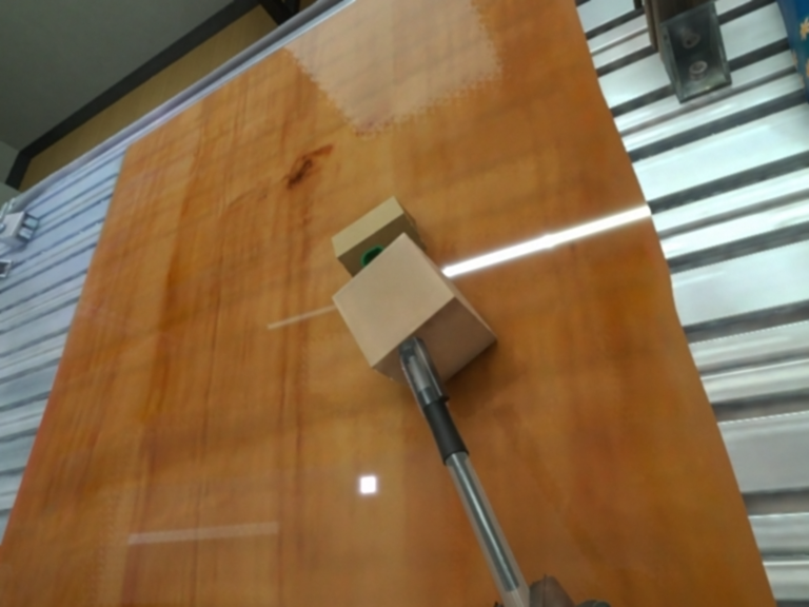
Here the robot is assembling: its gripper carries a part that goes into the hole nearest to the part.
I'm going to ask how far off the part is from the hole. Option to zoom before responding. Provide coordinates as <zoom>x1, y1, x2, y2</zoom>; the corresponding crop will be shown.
<zoom>260, 220, 510, 470</zoom>
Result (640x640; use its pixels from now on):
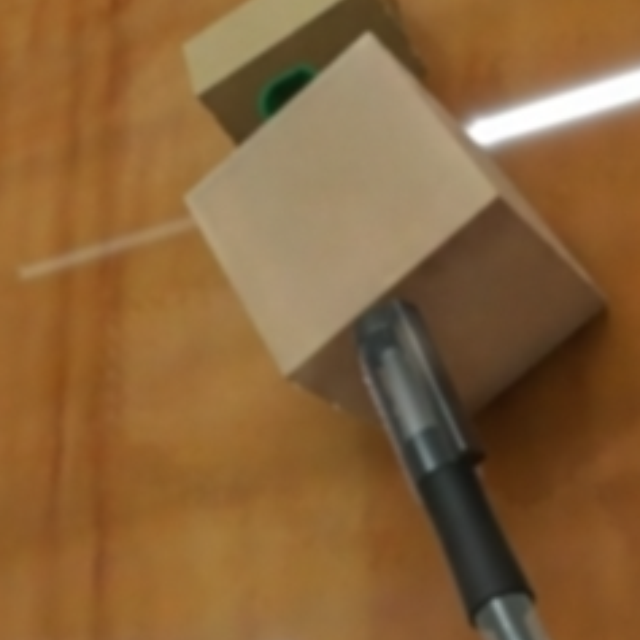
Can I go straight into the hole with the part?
Not yet. Swing the part's tail end 11 degrees to the near side, pivoting on its leading end. Then push it straight in.
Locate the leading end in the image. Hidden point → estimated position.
(382, 320)
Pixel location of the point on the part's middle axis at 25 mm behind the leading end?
(423, 414)
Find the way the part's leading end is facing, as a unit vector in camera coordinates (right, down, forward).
[-0.30, -0.63, 0.72]
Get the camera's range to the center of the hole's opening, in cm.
33.8 cm
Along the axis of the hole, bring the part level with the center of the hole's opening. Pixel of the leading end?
(294, 100)
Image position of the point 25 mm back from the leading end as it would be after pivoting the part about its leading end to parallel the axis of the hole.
(413, 399)
